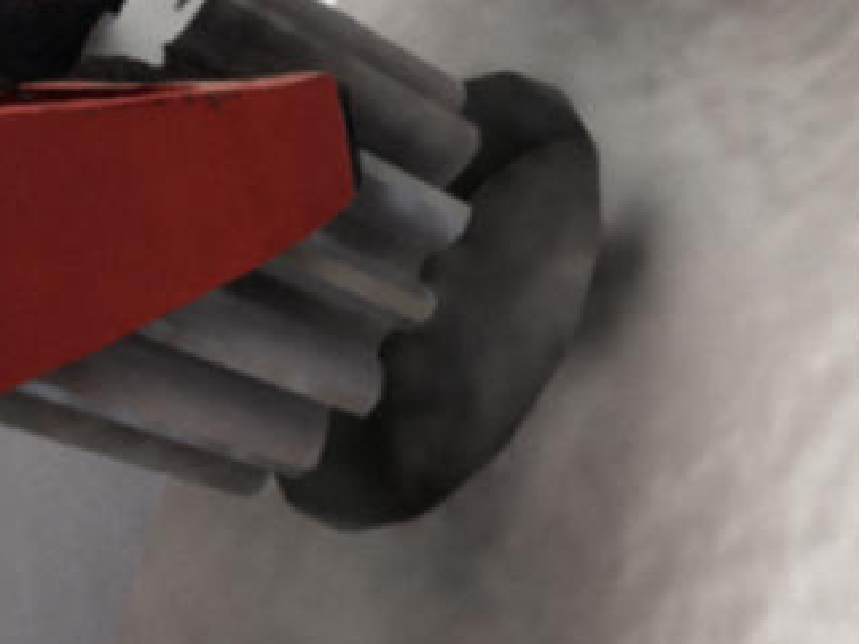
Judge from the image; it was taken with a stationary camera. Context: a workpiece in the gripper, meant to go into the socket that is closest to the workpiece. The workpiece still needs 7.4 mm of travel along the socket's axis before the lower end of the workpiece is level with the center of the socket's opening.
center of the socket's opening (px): [418, 284]
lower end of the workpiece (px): [337, 272]
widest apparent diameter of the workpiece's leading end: 467 px
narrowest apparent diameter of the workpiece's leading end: 183 px
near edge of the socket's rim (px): [568, 348]
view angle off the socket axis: 55°
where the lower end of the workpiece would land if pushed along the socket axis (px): [398, 298]
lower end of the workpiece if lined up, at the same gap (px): [357, 257]
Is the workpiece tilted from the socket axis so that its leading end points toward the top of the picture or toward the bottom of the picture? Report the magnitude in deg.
1° down
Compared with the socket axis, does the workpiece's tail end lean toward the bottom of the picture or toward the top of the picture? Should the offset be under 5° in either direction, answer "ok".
ok
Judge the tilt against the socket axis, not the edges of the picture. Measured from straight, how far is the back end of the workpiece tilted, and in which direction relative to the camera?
9°, away from the camera
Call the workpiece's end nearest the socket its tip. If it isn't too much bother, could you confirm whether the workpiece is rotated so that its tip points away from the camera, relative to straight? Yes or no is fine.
No
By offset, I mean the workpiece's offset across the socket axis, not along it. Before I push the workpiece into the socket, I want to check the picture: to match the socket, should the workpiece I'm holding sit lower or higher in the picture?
higher
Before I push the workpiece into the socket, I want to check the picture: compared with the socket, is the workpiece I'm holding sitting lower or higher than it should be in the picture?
lower
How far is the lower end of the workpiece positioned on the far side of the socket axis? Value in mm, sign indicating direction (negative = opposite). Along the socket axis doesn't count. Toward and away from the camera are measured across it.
1.9
